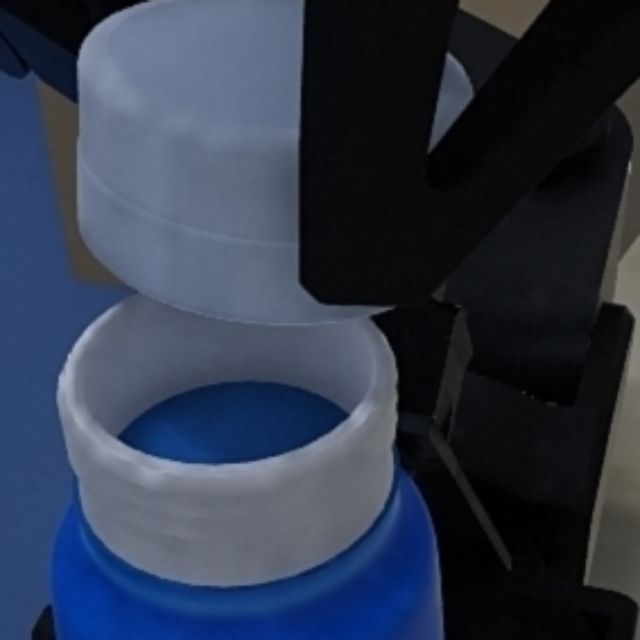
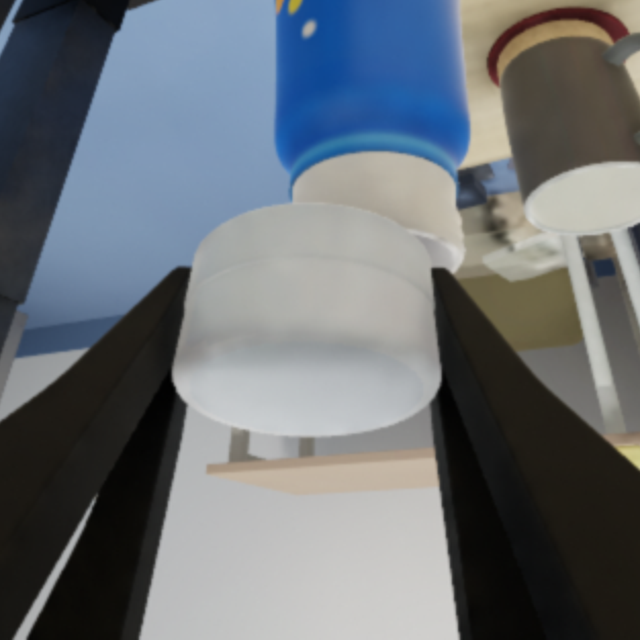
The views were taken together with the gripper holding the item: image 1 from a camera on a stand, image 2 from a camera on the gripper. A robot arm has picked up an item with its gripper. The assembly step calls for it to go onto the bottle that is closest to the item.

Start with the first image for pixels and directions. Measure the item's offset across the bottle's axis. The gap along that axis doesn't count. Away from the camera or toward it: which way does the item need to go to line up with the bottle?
toward
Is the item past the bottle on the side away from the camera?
Yes
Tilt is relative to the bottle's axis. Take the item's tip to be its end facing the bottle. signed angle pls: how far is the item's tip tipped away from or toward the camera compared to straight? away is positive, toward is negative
-4°
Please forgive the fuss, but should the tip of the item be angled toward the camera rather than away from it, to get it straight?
No
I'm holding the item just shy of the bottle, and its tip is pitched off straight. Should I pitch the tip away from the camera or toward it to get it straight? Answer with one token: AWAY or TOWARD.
AWAY
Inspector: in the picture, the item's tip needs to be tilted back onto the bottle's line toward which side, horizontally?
Right
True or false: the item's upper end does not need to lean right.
true
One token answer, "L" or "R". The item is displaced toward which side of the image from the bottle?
R
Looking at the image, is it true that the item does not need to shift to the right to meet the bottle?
Yes
